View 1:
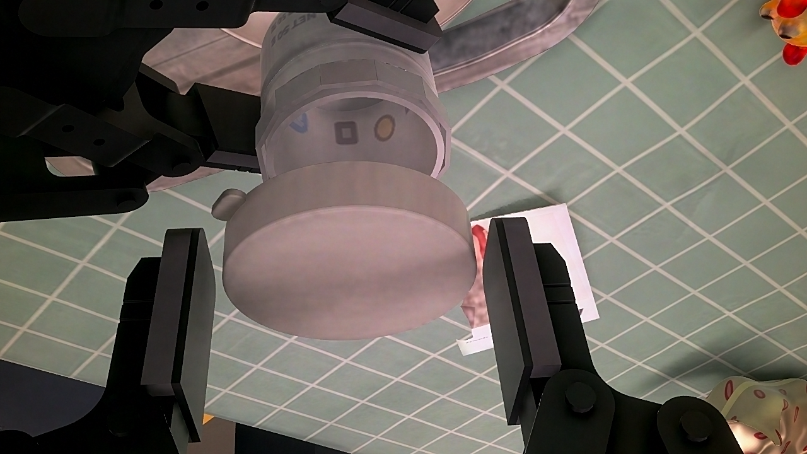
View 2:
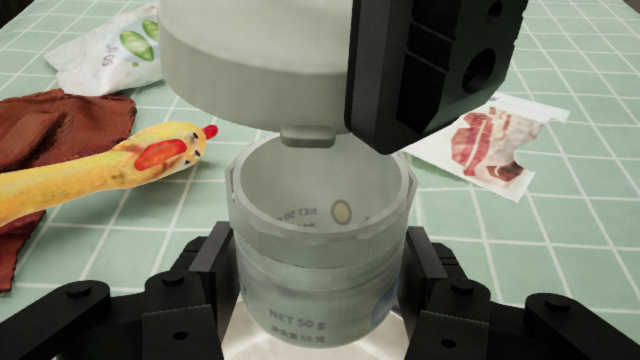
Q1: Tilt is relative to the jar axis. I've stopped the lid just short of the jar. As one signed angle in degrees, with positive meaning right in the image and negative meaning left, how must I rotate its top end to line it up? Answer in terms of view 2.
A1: -5°
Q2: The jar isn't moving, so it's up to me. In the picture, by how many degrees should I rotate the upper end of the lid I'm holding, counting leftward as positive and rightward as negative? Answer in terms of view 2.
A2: 5°
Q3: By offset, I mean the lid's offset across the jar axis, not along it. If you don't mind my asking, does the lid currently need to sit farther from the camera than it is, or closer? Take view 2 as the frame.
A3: farther
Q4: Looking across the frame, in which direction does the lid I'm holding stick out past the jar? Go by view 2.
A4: To the left.
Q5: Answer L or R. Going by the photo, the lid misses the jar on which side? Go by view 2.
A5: L
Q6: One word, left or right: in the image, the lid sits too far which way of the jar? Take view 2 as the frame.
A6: left
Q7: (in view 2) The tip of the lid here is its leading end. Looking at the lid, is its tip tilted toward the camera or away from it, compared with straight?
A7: toward
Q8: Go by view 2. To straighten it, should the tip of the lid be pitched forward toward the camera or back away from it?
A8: The tip should be pitched back away from the camera.
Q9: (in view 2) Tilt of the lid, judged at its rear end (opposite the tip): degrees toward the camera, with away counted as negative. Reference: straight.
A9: -2°
